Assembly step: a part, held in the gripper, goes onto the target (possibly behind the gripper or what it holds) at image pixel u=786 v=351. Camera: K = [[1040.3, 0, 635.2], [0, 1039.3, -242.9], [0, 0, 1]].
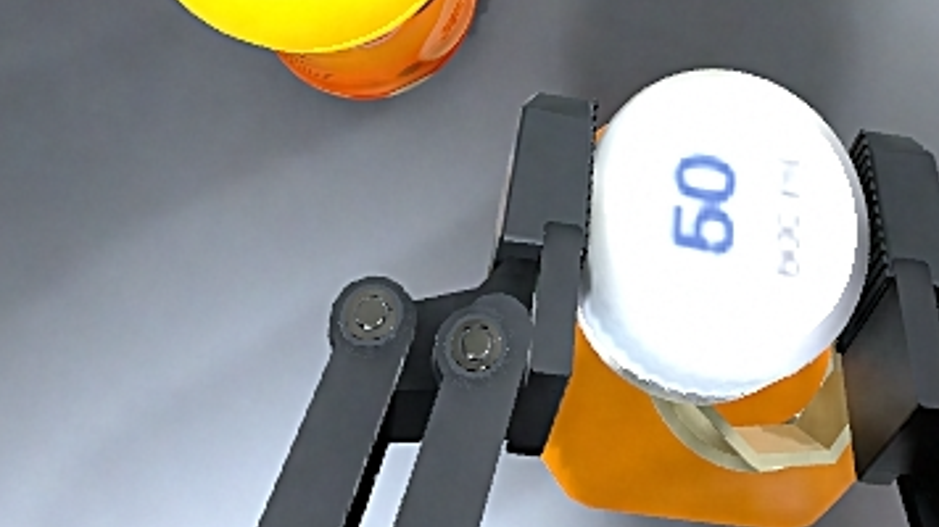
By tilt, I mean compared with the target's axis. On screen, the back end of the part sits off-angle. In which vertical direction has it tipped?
Up

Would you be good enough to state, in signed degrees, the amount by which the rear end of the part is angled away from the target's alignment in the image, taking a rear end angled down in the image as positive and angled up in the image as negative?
-14°

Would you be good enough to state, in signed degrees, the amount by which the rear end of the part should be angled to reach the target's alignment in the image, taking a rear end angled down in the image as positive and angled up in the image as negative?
+14°

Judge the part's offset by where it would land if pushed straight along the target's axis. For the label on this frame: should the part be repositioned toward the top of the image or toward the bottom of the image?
Bottom

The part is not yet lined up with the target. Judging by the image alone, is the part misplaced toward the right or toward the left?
Toward the left

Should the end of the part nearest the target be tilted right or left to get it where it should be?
right
